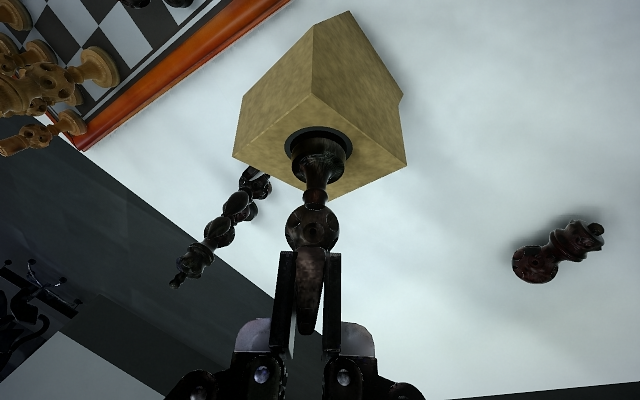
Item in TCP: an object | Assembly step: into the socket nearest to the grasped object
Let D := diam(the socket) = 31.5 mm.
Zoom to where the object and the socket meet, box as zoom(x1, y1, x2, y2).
zoom(180, 90, 470, 380)
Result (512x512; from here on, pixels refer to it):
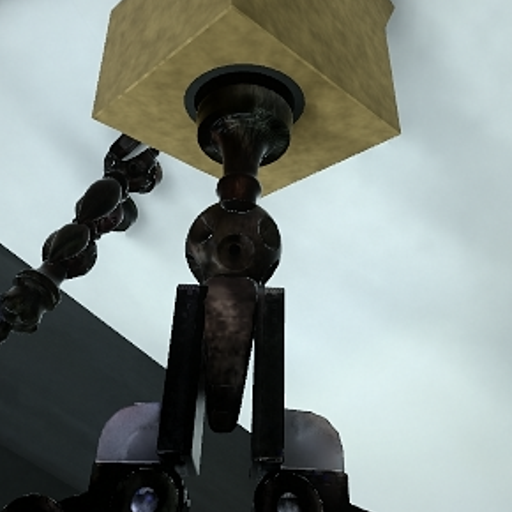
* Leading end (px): (244, 118)
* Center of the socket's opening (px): (244, 105)
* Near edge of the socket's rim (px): (244, 71)
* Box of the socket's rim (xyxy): [194, 71, 294, 134]
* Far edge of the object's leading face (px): (243, 149)
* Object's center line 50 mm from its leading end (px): (238, 257)
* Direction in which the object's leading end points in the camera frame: [0.03, -0.80, 0.59]
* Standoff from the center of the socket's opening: 3.8 mm
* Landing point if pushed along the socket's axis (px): (244, 108)
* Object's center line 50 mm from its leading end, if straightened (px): (242, 269)
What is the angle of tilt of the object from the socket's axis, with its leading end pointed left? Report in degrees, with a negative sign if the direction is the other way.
-1
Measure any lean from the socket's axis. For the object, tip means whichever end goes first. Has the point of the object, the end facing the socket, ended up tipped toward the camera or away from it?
Away from it
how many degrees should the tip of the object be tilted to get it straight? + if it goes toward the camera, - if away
+8°
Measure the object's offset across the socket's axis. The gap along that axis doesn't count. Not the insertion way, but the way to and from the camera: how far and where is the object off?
1.5 mm too far from the camera
